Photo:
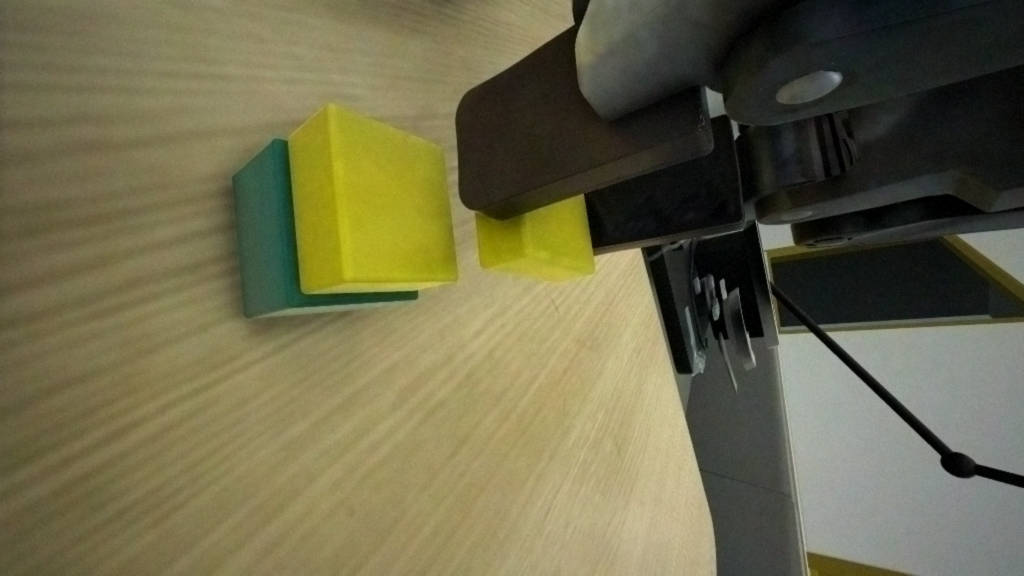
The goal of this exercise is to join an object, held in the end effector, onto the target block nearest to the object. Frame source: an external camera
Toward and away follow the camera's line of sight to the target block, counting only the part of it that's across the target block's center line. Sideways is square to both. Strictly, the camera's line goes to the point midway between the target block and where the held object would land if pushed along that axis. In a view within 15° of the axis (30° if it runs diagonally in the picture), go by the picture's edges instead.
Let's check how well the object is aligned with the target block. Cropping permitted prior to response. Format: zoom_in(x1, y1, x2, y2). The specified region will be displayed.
zoom_in(280, 0, 630, 350)
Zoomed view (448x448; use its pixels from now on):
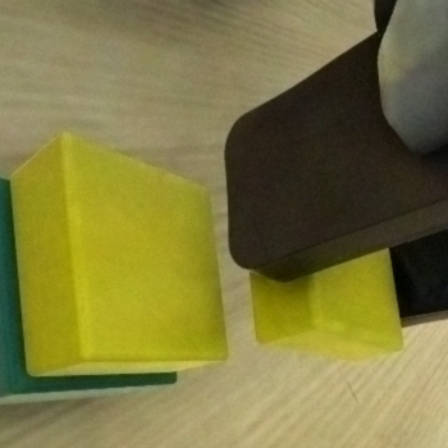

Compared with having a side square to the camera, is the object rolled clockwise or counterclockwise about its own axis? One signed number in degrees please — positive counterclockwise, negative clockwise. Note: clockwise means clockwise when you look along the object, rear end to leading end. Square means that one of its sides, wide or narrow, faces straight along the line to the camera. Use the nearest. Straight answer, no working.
-27

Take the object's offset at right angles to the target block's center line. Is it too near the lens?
No

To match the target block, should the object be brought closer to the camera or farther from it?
Closer

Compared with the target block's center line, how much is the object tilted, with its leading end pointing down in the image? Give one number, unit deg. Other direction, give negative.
3

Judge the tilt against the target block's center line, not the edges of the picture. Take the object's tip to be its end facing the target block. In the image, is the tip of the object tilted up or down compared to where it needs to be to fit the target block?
down

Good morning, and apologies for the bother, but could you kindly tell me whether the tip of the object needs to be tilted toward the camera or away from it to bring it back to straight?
Away

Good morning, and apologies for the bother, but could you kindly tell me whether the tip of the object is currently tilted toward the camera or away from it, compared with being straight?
Toward

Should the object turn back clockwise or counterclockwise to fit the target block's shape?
counterclockwise

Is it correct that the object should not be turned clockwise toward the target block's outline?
Yes

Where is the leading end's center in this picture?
(298, 263)

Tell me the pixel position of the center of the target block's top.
(158, 259)

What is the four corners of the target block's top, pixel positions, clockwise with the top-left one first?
(60, 125), (212, 186), (232, 360), (83, 362)

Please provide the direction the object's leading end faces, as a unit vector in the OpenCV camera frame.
[-0.80, 0.20, 0.57]

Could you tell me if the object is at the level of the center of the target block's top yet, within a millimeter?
no

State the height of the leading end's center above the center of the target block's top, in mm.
14.7

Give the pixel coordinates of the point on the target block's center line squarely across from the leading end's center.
(224, 230)

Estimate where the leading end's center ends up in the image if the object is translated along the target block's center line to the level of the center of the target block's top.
(236, 284)
